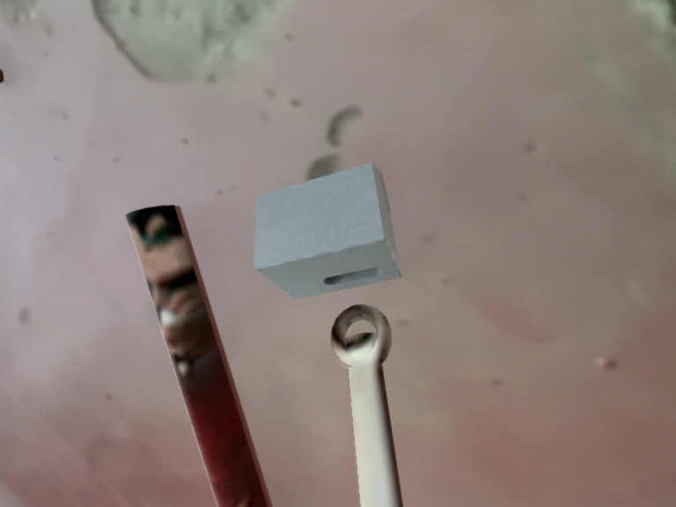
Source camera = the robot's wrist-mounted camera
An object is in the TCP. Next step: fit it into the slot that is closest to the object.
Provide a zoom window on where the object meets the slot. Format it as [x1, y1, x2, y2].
[170, 167, 510, 507]
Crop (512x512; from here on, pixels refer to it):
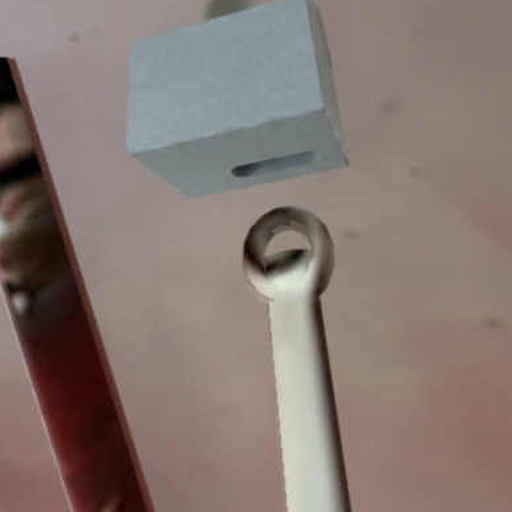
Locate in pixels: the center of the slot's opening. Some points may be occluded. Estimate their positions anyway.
(275, 164)
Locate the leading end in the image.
(280, 206)
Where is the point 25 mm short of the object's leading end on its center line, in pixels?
(290, 291)
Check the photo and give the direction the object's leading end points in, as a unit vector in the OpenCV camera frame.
[-0.07, -0.82, 0.57]
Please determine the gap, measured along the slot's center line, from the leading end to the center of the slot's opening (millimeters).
16.4 mm
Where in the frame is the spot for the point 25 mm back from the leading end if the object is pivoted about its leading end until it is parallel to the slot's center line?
(290, 294)
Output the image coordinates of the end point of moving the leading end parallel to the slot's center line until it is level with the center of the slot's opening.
(274, 155)
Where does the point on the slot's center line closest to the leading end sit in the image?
(281, 214)
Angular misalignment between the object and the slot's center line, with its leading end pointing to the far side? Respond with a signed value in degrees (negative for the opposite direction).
7
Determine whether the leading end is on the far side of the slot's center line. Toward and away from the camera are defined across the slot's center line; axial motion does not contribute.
No
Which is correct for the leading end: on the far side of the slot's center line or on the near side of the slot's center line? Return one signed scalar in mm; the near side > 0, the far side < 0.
7.3
